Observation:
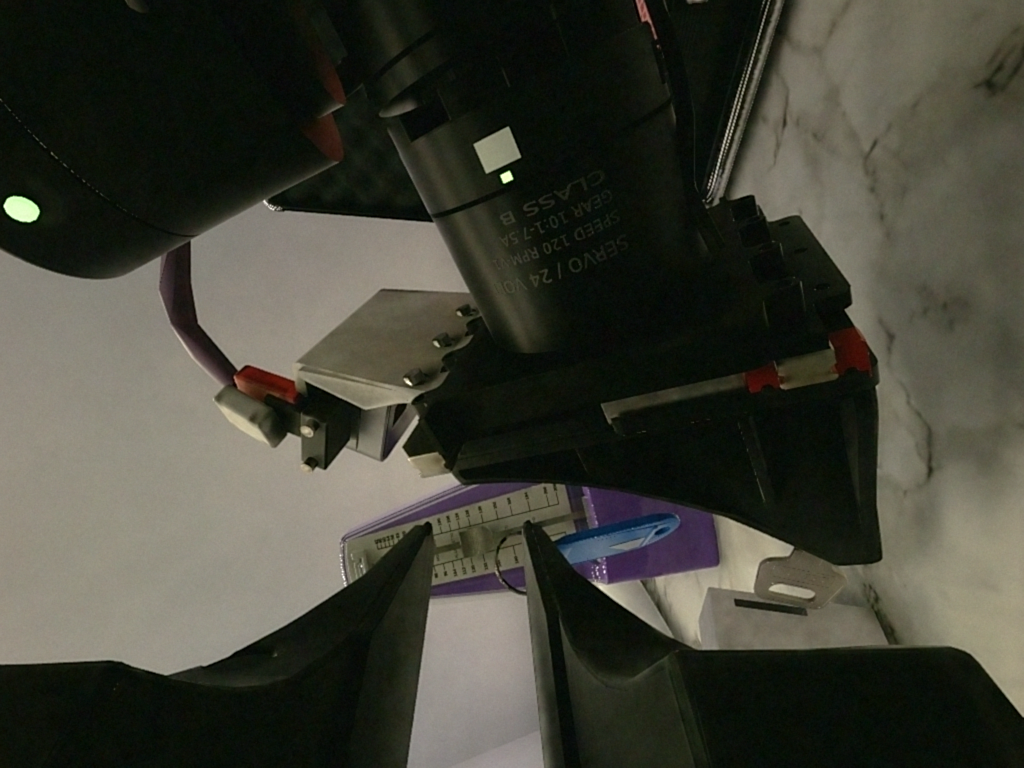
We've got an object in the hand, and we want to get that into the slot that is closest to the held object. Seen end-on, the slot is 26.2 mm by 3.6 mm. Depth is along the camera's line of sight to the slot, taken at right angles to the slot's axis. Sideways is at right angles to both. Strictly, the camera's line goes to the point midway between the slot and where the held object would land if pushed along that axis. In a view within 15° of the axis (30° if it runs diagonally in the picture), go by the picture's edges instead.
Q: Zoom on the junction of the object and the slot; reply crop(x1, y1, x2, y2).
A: crop(660, 520, 860, 720)
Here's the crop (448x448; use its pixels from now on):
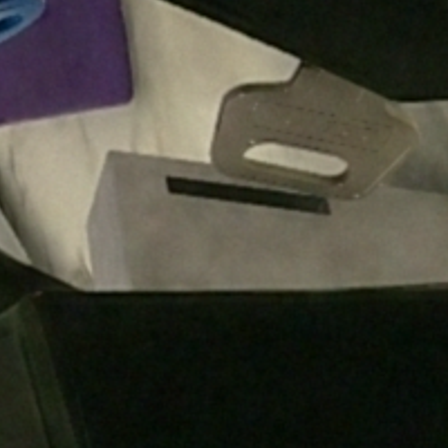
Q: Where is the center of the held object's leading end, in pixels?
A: (281, 183)
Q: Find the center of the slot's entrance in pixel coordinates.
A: (246, 195)
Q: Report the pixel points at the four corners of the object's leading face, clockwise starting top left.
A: (207, 161), (354, 193), (357, 205), (209, 173)
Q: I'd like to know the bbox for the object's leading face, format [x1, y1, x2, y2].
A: [207, 161, 357, 205]
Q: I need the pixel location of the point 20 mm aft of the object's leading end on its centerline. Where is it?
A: (330, 101)
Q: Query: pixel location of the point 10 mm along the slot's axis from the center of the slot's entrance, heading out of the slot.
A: (261, 159)
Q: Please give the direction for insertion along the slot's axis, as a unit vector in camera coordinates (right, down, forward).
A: [0.03, 0.84, 0.55]
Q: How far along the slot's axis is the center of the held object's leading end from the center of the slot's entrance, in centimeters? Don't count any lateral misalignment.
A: 2.26 cm
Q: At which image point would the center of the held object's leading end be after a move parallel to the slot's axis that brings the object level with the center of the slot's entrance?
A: (244, 267)
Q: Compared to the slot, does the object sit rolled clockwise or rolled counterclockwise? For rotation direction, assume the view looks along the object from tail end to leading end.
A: clockwise
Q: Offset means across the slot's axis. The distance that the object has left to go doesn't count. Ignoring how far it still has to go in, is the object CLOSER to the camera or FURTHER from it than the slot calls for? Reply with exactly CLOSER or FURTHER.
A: CLOSER
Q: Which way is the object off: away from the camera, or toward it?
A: toward
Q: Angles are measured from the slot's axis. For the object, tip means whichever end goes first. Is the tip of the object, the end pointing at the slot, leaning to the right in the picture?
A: No
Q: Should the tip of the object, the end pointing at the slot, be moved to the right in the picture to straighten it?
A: Yes
